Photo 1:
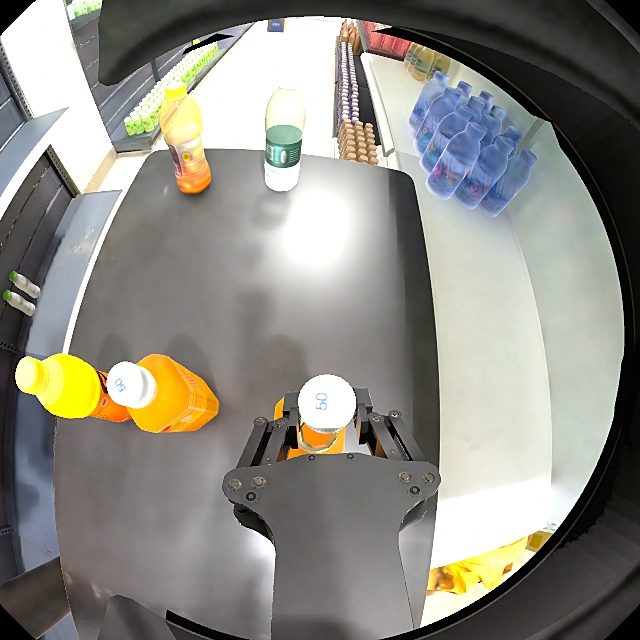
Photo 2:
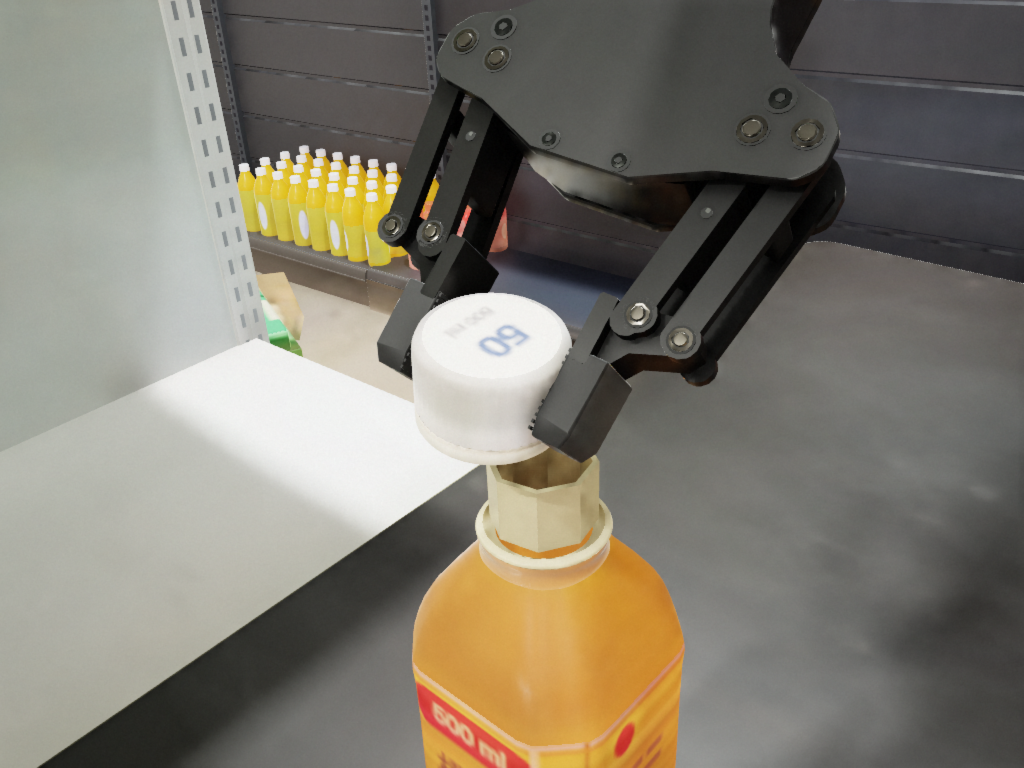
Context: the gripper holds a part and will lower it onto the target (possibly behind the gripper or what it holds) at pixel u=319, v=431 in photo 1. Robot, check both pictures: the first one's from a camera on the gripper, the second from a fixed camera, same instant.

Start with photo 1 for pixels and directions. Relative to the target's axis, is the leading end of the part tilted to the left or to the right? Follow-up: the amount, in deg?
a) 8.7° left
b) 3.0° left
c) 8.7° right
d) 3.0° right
c
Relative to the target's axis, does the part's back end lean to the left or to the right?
left
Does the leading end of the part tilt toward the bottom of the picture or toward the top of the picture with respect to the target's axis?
down
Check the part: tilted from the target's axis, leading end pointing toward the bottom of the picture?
yes
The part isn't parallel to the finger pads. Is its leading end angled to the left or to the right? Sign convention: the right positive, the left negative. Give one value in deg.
0.0
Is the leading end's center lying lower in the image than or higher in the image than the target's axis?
higher
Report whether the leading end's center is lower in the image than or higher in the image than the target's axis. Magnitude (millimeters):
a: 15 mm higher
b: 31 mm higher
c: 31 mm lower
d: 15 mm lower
a
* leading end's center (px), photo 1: (326,407)
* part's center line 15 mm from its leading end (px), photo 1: (326,403)
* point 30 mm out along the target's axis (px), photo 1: (326,432)
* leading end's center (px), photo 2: (491,411)
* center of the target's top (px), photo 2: (541,459)
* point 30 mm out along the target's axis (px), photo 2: (538,345)
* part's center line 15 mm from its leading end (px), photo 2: (491,356)
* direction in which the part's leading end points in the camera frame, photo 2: [-0.02, 0.76, 0.64]
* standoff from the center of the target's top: 20 mm
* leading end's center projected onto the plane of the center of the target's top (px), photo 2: (496,489)
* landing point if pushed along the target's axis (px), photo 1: (321,409)
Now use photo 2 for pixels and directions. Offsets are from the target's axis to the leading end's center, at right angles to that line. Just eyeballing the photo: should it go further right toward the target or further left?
It should go further right.
